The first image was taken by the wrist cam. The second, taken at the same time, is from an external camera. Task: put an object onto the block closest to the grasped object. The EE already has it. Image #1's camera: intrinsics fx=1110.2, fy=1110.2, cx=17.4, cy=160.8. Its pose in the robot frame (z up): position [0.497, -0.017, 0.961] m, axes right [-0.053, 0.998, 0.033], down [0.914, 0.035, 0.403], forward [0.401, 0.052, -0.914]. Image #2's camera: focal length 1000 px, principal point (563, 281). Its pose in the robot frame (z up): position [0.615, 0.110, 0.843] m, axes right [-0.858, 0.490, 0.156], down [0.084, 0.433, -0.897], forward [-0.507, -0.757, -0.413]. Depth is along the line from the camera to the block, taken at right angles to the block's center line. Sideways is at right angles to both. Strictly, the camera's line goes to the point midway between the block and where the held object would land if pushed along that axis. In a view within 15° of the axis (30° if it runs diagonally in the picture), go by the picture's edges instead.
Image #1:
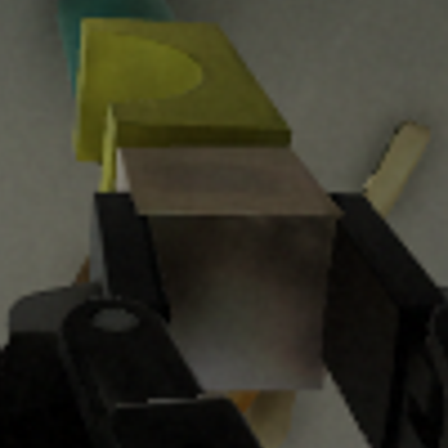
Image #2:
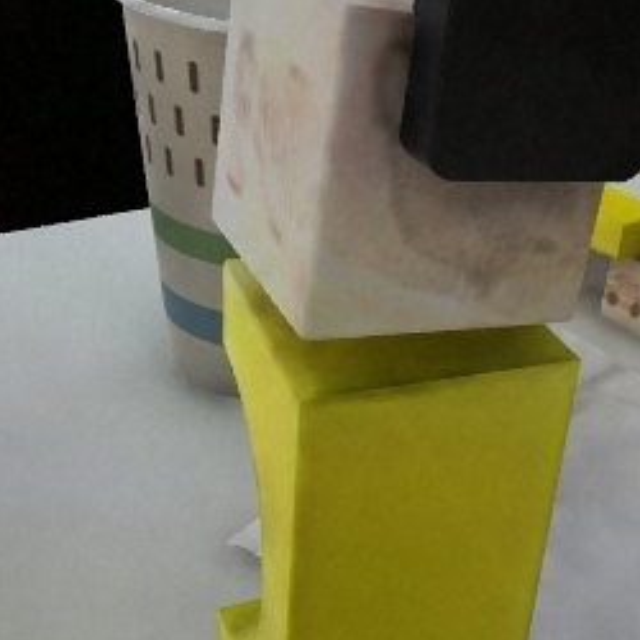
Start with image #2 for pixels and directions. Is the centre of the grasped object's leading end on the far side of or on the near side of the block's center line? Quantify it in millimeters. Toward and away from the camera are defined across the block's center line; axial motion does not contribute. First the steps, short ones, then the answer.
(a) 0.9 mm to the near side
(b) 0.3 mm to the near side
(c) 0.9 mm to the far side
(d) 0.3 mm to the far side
Image #2: leading end at (387, 271), block at (397, 307)
Image #1: leading end at (199, 227), block at (193, 206)
Let g be the gap along the axis, d the offset away from image #2's camera, and s the offset to the right in image #2
s ≈ -1.3 mm
In image #2 it looks 3.7 mm out along the axis: 0.89 g + 0.46 d = 3.7
In image #1 it looks 3.5 mm out along the axis: 0.47 g - 0.67 d - 0.57 s = 3.5
Solving: g = 4.6 mm, d = -0.9 mm
Answer: a
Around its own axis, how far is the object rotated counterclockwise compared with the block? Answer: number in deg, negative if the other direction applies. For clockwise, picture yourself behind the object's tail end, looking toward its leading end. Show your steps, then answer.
Across its leading end, its midline runs from (249, 275) to (505, 267)
Matched to the block, that would run from (247, 272) to (508, 269)
So it's rolled about 3° counterclockwise
Answer: 3
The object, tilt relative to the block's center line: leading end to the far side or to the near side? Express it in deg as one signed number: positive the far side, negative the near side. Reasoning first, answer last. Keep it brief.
If it were straight, the object would be seen about 65° from end-on
It's seen about 68° from end-on
Its tail end leans 68 - 65 = 3° to the far side, so its leading end points to the near side
Answer: -3
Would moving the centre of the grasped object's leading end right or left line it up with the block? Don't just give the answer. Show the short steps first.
Leading end at (387, 271), block at (397, 307)
Gap along the axis ≈ 4.6 mm
Pushed straight on, it lands at (384, 310)
Its miss has a component of 12.8 px left
Scale that way ≈ 9.64 px/mm
Offset = 12.8 / 9.64 = 1.3 mm
Answer: right
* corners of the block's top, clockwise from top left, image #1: (114, 121), (293, 128), (267, 285), (99, 280)
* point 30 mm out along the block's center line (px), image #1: (231, 298)
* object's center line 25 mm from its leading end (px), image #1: (229, 294)
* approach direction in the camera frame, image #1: [-0.03, -0.40, 0.91]
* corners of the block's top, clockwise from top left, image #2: (220, 259), (465, 242), (586, 359), (299, 401)
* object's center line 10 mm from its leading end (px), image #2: (402, 178)
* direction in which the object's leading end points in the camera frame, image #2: [-0.21, 0.91, 0.36]
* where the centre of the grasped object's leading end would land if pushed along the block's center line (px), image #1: (194, 214)
